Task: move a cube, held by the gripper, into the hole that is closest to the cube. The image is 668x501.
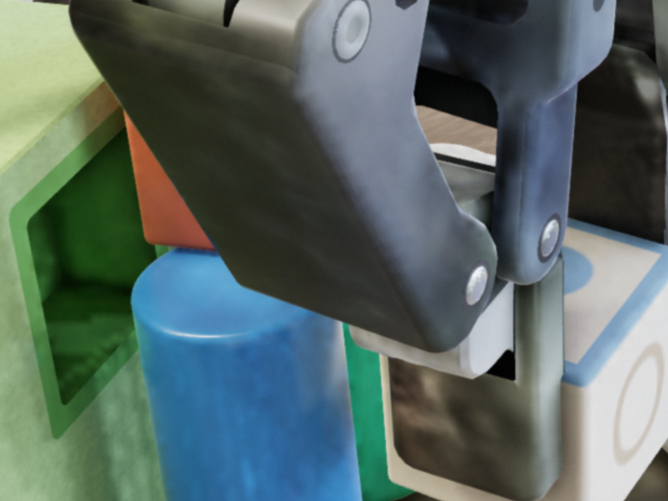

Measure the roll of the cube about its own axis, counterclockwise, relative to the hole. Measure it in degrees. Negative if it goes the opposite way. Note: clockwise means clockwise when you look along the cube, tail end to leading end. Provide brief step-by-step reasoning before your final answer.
Across its leading end, its midline runs from (430, 249) to (439, 417)
Matched to the hole, that would run from (435, 243) to (433, 423)
So it's rolled about 6° counterclockwise
Answer: 6
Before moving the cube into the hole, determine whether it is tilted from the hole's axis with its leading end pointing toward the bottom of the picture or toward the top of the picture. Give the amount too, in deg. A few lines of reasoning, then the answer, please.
Leading end at (434, 336)
30 mm back along its center line: (635, 402)
If it were straight, that would be at (646, 369)
The difference has a component of 34.3 px toward the bottom of the picture
At about 7.6 px/mm, that's 34.3 / 7.6 = 4.5 mm
Its tail end leans asin(4.5 / 30) = 9° that way, so its leading end points toward the top of the picture
Answer: Up, 9 degrees
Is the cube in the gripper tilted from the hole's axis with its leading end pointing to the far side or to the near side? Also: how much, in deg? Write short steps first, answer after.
If it were straight, the cube would be seen about 70° from end-on
It's seen about 67° from end-on
Its tail end leans 70 - 67 = 3° to the near side, so its leading end points to the far side
Answer: Far side, 3 degrees
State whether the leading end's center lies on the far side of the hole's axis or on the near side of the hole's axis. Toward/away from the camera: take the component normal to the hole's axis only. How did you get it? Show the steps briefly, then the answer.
Leading end at (434, 336), hole at (98, 262)
Gap along the axis ≈ 51.7 mm
Pushed straight in, it lands at (111, 284)
Its miss has a component of 15.8 px to the far side
Scale that way ≈ 3.31 px/mm
Offset = 15.8 / 3.31 = 4.8 mm
Answer: Far side
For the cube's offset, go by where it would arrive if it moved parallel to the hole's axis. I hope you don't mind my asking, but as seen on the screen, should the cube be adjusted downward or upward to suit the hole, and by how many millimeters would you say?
Upward, 3.0 mm
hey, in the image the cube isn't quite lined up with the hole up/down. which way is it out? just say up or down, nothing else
down
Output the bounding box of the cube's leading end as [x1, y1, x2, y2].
[372, 188, 490, 484]
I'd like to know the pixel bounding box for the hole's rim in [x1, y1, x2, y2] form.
[25, 117, 163, 409]
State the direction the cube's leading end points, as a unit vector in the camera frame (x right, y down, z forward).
[-0.82, -0.28, 0.50]
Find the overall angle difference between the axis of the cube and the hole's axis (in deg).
9 degrees
